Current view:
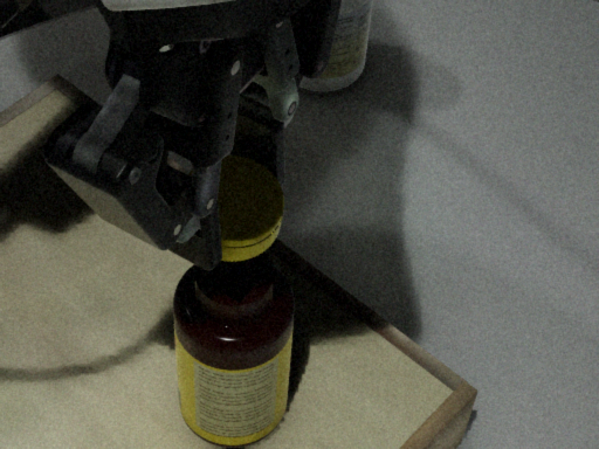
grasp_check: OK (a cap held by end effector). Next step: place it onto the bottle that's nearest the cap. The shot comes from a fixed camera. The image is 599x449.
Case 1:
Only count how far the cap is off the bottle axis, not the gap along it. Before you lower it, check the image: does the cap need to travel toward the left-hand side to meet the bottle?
No

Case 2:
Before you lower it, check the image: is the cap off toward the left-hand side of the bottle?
Yes

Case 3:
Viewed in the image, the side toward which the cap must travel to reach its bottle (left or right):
Right

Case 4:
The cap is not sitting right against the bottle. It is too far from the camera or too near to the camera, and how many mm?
Too far from the camera, by 3.1 mm.

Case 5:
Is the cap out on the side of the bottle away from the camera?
Yes

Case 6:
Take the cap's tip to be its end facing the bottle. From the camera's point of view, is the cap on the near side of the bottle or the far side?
The far side.

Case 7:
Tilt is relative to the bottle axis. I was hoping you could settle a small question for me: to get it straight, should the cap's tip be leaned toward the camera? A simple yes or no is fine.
Yes

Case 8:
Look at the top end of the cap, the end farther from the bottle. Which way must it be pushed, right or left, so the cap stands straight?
Left
